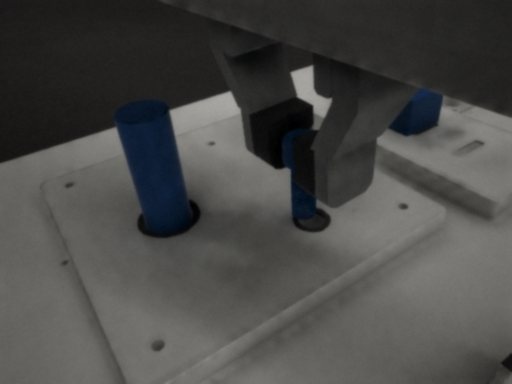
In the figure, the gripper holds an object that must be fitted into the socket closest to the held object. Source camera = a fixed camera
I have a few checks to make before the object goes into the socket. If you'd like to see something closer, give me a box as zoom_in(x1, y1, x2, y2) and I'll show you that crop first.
zoom_in(260, 160, 360, 260)
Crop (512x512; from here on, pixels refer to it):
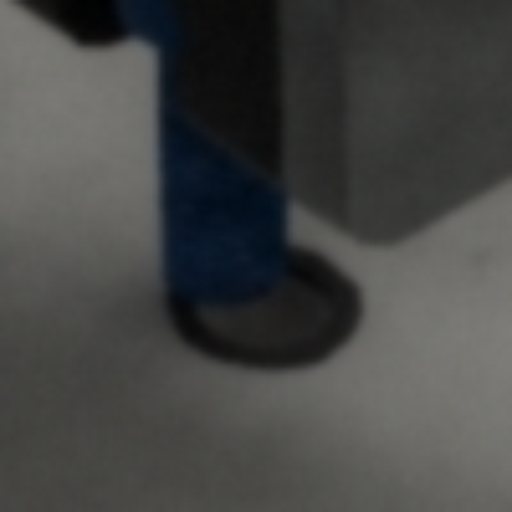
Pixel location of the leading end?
x=224, y=268
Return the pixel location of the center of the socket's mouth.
x=263, y=303
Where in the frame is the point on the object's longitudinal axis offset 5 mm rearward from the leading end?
x=224, y=208
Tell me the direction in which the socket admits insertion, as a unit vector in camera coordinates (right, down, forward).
[0.07, 0.81, 0.58]
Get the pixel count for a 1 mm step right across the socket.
15.4
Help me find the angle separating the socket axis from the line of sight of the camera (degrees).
50°
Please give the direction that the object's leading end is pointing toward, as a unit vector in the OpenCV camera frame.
[0.07, 0.81, 0.58]
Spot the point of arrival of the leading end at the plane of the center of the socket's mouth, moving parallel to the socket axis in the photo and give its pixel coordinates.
x=224, y=280
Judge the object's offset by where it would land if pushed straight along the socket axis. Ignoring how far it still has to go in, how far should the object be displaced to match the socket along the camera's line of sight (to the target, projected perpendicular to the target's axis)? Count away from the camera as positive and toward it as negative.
-2.4 mm
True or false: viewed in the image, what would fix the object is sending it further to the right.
True
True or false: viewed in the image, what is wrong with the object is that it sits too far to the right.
False
